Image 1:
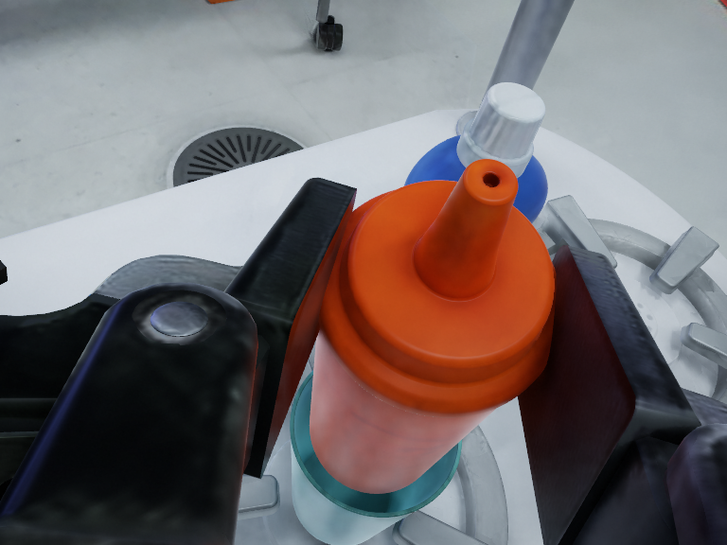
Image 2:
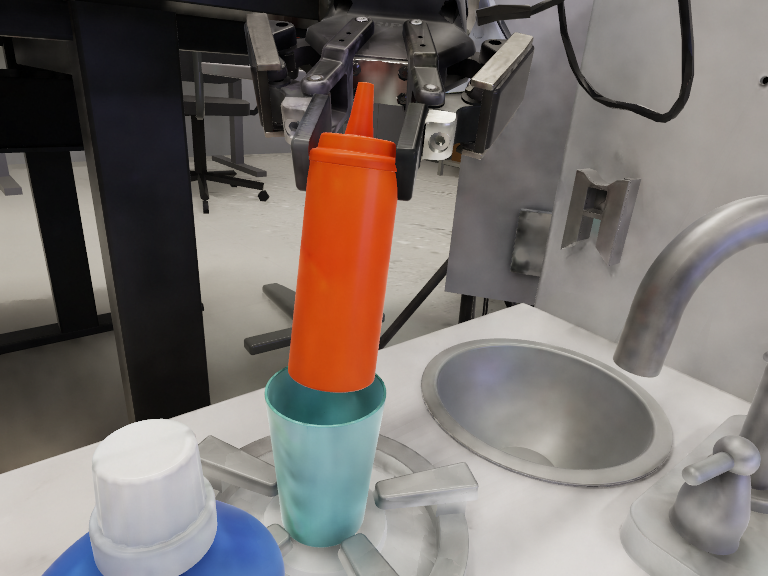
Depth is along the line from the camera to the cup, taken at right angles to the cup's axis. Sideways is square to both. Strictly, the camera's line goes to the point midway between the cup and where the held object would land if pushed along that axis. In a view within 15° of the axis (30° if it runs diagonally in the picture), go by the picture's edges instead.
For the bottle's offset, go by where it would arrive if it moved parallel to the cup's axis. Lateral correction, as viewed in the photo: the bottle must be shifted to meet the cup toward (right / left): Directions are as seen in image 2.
Left
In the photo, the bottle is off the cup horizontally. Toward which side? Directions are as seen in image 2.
The right side
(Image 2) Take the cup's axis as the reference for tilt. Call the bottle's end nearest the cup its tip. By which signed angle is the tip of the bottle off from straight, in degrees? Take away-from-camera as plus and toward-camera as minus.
-9°
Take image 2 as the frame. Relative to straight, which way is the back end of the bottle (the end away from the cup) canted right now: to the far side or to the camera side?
Far side
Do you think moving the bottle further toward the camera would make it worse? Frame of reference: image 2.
No
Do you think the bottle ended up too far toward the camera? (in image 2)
No
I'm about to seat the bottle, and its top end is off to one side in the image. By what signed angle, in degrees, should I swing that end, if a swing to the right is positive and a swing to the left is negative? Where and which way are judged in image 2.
-4°
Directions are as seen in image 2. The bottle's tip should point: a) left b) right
b
